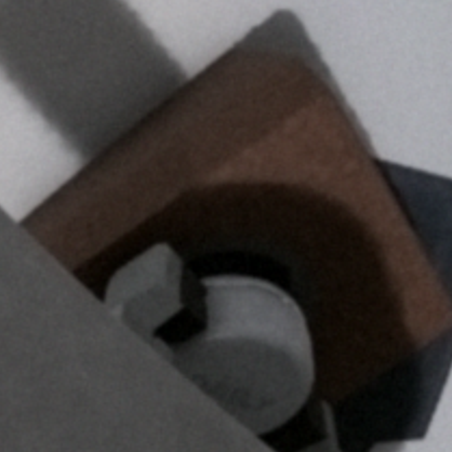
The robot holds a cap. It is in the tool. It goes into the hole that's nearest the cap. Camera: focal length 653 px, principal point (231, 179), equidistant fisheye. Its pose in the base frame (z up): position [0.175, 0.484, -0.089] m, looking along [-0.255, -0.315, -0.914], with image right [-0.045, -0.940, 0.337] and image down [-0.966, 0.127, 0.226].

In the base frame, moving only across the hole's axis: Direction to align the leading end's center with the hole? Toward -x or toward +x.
-x
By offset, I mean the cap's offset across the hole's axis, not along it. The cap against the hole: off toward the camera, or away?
toward the camera
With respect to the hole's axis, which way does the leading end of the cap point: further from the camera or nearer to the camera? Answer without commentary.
Further
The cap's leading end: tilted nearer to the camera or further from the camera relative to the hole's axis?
Further
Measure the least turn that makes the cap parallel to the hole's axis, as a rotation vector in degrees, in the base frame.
[9, -3, 3]
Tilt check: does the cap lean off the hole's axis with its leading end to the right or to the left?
Right
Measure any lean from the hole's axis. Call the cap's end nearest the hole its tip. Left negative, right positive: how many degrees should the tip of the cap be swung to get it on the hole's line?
-8°
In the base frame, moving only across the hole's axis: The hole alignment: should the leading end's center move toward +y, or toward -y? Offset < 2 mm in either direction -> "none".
none
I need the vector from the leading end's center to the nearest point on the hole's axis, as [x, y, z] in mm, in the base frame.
[-2.1, -0.8, -0.5]
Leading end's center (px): (226, 338)
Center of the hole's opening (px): (220, 320)
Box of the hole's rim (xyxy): [135, 250, 302, 379]
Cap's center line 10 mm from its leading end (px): (229, 365)
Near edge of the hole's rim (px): (198, 257)
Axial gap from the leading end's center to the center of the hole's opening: 9 mm
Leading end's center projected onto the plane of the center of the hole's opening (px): (218, 315)
